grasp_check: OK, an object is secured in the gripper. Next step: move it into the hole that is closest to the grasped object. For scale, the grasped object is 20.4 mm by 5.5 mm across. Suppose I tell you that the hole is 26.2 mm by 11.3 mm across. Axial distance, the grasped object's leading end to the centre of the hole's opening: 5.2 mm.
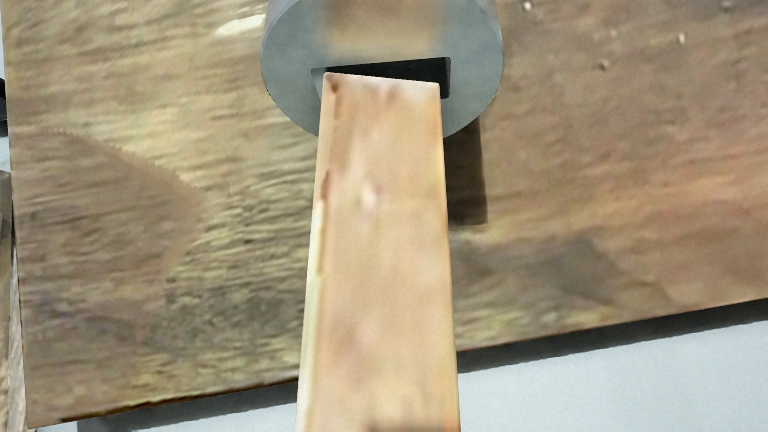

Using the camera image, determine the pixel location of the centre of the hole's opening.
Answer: [382, 84]

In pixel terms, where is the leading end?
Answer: [380, 87]

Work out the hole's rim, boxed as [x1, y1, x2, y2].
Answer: [309, 56, 451, 108]

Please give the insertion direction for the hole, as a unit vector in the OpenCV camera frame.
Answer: [-0.01, -0.90, 0.43]

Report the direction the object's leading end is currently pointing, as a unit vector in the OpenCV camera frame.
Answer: [0.00, -0.91, 0.42]

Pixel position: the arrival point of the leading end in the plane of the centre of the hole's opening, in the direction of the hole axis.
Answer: [380, 65]

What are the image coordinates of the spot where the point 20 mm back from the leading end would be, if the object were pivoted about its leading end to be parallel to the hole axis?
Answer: [381, 184]

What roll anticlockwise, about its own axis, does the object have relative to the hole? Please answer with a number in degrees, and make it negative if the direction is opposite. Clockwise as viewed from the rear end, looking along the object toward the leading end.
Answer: -14

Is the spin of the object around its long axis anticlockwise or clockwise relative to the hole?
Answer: Clockwise

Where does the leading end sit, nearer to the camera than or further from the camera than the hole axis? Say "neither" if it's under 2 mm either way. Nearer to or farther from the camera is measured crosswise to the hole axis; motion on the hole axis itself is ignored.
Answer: Nearer

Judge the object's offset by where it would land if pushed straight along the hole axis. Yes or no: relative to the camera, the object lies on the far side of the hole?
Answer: No

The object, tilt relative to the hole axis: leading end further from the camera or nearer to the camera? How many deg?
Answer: 1° nearer

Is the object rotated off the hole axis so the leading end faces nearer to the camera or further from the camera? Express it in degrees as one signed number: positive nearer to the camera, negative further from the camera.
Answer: +1

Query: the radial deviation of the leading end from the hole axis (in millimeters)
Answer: 4.9
